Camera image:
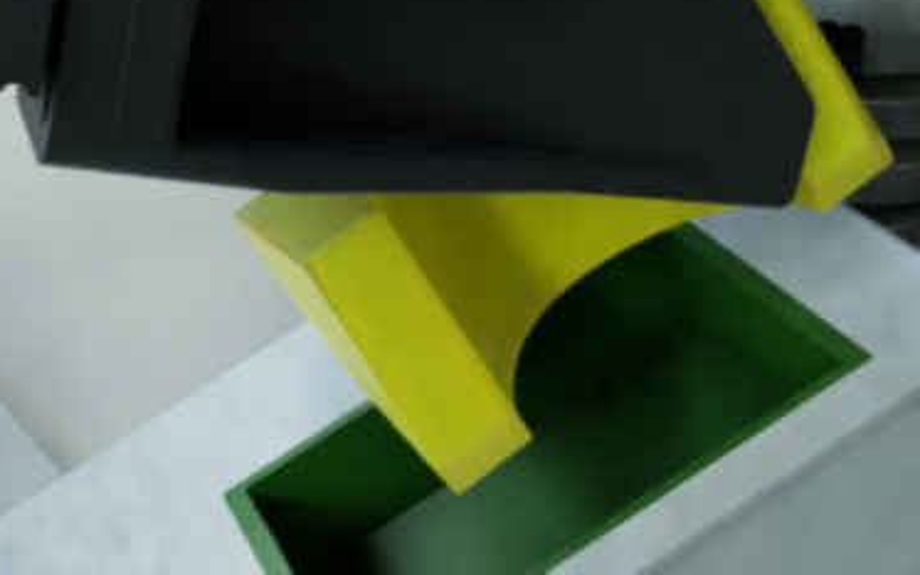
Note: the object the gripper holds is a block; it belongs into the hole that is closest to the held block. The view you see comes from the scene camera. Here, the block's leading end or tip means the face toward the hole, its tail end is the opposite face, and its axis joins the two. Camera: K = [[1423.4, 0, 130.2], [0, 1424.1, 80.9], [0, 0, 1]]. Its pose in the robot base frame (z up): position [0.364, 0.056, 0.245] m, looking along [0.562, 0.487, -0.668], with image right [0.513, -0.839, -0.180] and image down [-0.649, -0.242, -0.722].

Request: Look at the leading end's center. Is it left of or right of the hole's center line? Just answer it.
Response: right
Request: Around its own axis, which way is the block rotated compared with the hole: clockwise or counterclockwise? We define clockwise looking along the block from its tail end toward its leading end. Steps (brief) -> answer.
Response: Across its leading end, its midline runs from (404,441) to (805,135)
Matched to the hole, that would run from (401,437) to (812,137)
So it's rolled about 2° counterclockwise
=> counterclockwise
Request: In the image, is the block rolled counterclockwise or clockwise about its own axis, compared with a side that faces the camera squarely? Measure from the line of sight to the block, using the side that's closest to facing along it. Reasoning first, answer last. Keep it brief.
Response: Across its leading end, its midline runs from (404,441) to (805,135)
Square to the camera, that would run from (386,408) to (846,156)
So it's rolled about 16° counterclockwise
=> counterclockwise
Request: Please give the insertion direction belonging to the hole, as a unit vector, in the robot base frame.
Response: [0.00, -0.32, -0.95]
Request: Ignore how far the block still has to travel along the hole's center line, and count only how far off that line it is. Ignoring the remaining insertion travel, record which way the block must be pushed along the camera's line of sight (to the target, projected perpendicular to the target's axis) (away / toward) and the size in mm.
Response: Toward, 7.9 mm
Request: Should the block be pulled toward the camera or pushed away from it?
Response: pulled
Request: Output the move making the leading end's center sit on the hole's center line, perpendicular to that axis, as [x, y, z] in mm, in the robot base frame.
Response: [-16.2, 7.6, -2.6]
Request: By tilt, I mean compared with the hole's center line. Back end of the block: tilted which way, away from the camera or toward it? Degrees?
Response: Away from the camera, 13°
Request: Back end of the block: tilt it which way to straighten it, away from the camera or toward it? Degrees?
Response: Toward the camera, 13°
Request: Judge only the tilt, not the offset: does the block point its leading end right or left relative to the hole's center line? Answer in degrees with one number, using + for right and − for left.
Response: +8
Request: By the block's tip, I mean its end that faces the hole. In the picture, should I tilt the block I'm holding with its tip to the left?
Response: Yes
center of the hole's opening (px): (520,430)
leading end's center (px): (607,286)
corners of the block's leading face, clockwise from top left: (360,394), (730,113), (897,161), (459,498)
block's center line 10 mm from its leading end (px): (567,222)
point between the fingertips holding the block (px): (714,115)
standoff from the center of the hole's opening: 8.9 mm
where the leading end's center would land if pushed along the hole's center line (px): (628,337)
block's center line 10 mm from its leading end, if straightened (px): (583,227)
